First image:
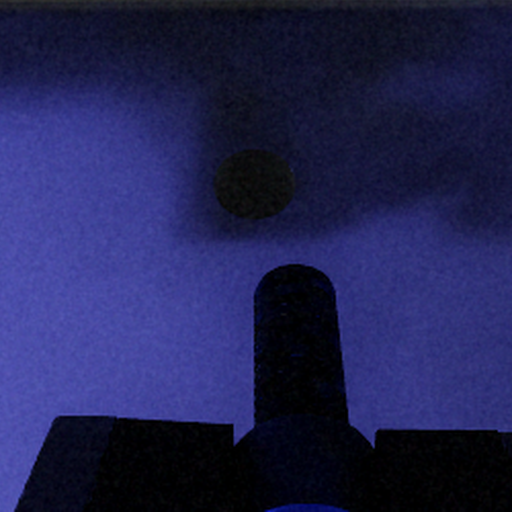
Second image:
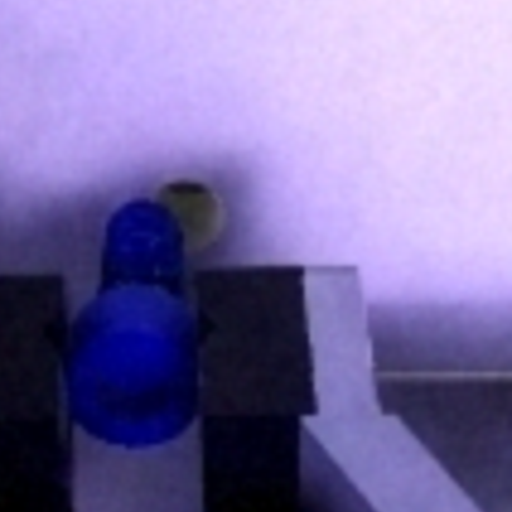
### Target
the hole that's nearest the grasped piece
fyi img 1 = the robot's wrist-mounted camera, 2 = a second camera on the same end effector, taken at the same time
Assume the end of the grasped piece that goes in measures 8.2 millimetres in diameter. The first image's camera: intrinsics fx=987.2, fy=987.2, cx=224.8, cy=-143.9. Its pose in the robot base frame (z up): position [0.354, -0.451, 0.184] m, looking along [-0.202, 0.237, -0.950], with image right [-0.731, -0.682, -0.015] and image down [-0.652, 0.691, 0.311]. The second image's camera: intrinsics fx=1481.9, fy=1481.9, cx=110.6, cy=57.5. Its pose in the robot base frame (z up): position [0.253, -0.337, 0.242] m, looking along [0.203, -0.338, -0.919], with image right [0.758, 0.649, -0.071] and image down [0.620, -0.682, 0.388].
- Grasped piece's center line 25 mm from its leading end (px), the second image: (136, 367)
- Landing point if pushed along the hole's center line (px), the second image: (149, 183)
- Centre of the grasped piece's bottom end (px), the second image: (144, 233)
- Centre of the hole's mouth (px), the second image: (184, 217)
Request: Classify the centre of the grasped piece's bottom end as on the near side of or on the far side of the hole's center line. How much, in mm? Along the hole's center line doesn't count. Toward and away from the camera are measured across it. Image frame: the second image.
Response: Near side, 4.0 mm
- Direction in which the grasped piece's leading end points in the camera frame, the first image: [0.04, -0.31, 0.95]
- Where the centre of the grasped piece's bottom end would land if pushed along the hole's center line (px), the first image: (289, 218)
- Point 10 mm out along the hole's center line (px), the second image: (182, 261)
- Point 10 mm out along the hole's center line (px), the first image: (255, 247)
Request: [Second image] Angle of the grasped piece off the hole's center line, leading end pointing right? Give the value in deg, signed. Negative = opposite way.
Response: -1.2
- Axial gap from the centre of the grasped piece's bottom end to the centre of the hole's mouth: 11.5 mm
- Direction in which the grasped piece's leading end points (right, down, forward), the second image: [0.05, -0.39, 0.92]
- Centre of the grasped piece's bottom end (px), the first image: (294, 292)
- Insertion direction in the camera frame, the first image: [0.01, -0.31, 0.95]
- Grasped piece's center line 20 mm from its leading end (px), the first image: (301, 470)
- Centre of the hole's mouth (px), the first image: (254, 185)
